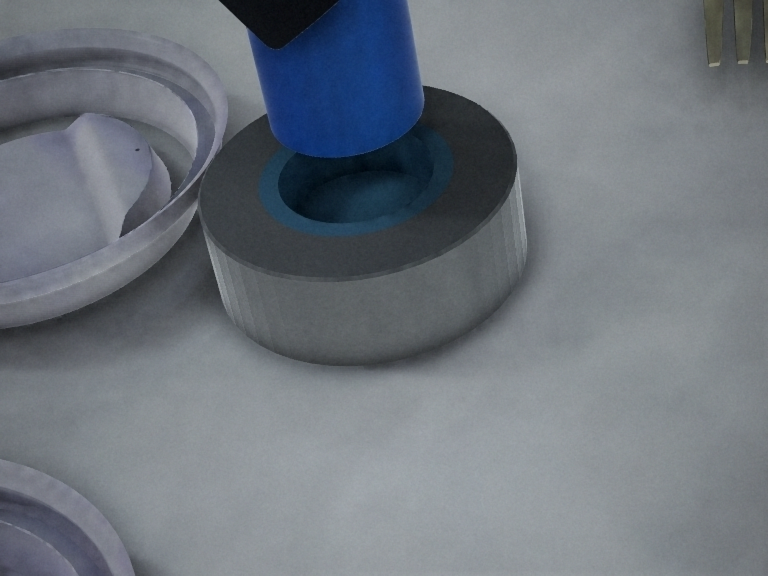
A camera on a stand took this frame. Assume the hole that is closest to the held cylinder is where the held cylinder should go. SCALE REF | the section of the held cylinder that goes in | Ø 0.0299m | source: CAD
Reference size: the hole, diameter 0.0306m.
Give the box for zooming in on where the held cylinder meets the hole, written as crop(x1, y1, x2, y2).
crop(200, 0, 580, 380)
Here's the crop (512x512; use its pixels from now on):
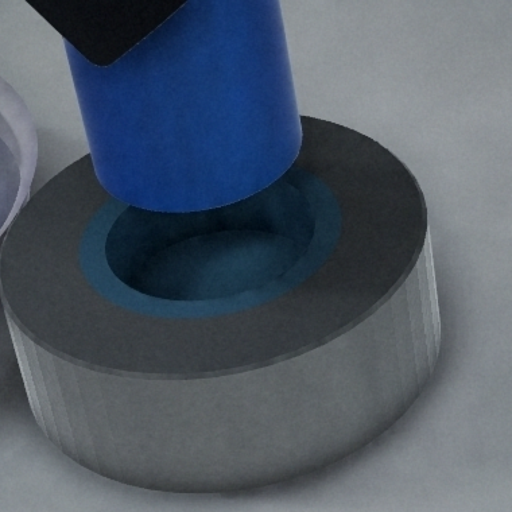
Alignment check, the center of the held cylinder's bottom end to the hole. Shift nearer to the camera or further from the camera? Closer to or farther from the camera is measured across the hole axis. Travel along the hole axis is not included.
nearer
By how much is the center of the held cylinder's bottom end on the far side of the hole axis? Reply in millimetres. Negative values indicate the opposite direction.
3.0
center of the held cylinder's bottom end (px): [198, 151]
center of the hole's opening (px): [209, 233]
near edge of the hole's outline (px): [222, 298]
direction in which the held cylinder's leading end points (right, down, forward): [0.15, 0.76, 0.64]
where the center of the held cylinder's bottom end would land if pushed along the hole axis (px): [211, 221]
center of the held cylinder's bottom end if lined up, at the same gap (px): [196, 163]
